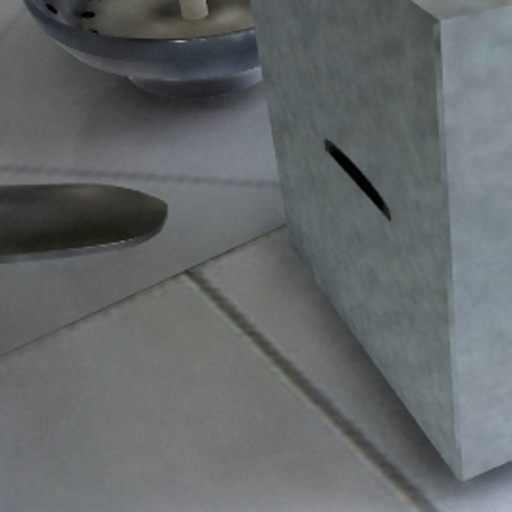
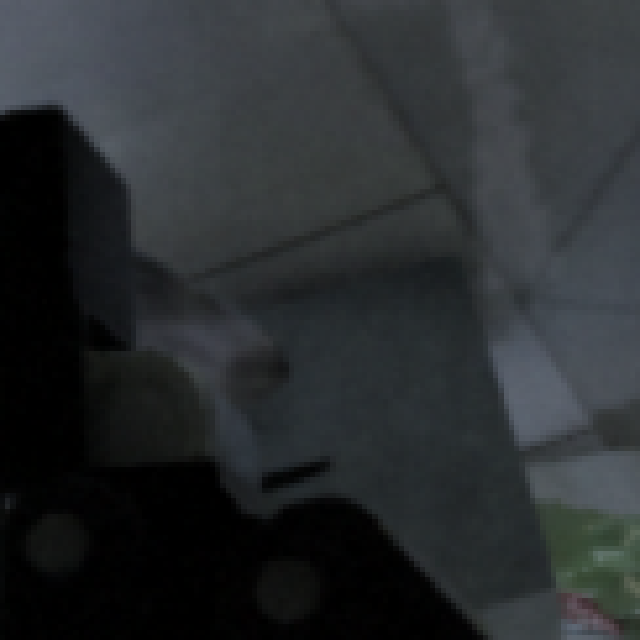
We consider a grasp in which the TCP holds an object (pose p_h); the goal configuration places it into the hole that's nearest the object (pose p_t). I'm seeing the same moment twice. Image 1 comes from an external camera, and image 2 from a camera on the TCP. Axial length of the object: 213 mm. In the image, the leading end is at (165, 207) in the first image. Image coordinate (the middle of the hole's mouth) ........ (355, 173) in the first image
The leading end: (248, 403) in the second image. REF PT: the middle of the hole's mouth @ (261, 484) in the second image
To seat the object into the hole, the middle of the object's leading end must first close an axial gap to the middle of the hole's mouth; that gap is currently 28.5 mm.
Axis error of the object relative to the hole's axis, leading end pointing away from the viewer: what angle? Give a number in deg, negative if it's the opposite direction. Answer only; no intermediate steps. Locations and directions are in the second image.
13.1

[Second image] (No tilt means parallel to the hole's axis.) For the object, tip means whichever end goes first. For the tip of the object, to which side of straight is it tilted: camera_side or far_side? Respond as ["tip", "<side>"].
["tip", "far_side"]

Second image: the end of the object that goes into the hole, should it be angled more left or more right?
left

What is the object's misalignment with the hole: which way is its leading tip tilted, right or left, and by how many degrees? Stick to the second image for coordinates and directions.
Right, 7.9 degrees
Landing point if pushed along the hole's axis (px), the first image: (343, 158)
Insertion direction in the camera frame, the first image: [0.87, -0.30, 0.39]
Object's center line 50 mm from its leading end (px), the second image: (144, 306)
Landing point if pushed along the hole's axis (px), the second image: (286, 479)
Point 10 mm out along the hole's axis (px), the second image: (247, 459)
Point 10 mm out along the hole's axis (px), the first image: (294, 190)

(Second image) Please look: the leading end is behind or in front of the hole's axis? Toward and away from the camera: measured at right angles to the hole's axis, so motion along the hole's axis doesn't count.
In front

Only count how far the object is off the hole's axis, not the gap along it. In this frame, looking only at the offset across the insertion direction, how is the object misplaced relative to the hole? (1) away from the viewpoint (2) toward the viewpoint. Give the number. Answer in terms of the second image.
2
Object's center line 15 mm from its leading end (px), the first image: (58, 215)
